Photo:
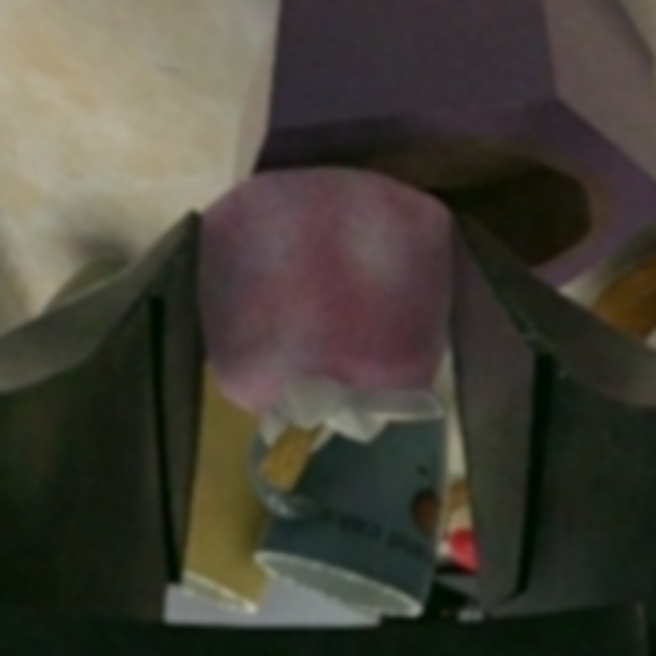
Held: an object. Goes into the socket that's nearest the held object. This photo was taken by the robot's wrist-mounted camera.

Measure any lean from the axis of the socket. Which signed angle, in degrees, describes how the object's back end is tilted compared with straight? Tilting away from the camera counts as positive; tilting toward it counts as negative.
-6°
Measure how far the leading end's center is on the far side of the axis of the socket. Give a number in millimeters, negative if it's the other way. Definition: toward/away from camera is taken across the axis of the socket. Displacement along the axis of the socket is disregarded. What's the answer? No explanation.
-0.8
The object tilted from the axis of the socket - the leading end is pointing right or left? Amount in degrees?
Left, 1°
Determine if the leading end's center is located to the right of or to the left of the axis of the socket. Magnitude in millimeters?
Left, 23.7 mm
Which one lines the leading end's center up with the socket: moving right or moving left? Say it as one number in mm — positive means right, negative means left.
23.7
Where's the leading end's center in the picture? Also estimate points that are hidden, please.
x=326, y=243
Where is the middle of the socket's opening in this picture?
x=445, y=227
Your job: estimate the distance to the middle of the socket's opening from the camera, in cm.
16.4 cm
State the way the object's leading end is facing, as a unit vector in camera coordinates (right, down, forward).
[-0.02, -0.80, 0.59]
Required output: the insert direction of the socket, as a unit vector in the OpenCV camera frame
[0.00, -0.86, 0.51]
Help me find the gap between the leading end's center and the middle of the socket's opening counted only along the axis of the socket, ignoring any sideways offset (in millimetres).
3.8 mm
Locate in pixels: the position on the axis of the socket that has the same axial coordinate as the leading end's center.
x=446, y=244
